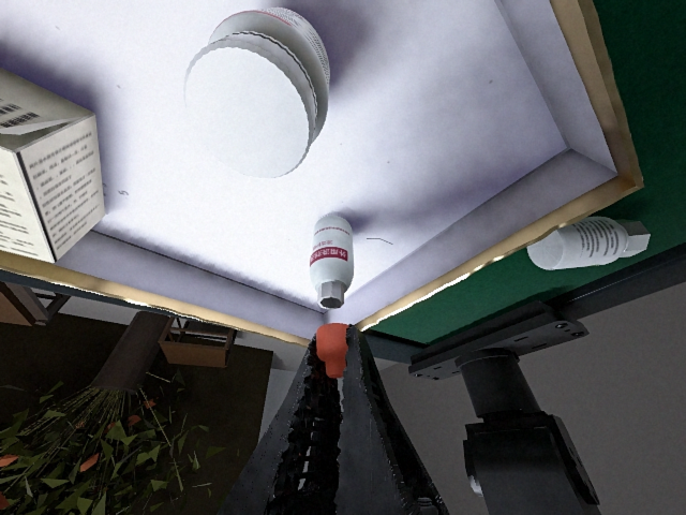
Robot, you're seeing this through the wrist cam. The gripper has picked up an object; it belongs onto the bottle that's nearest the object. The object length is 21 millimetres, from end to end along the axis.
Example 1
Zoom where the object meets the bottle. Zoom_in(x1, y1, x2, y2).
zoom_in(250, 270, 390, 410)
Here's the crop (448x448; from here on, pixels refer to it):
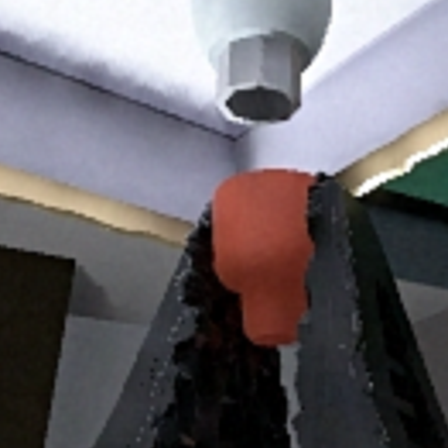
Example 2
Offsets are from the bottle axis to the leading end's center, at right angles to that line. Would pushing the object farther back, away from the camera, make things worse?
Yes
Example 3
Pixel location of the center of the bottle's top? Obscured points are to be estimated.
(259, 105)
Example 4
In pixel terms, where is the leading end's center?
(273, 194)
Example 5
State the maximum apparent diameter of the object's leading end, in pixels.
119 px
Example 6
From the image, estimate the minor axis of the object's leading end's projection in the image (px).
50 px
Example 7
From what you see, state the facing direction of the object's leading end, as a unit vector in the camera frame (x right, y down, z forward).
[-0.04, -0.76, 0.65]
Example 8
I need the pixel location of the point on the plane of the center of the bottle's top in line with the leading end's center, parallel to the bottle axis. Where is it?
(272, 119)
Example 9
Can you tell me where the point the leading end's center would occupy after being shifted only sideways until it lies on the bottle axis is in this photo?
(258, 181)
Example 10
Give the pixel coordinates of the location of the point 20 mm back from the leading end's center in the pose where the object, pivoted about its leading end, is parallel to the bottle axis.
(273, 331)
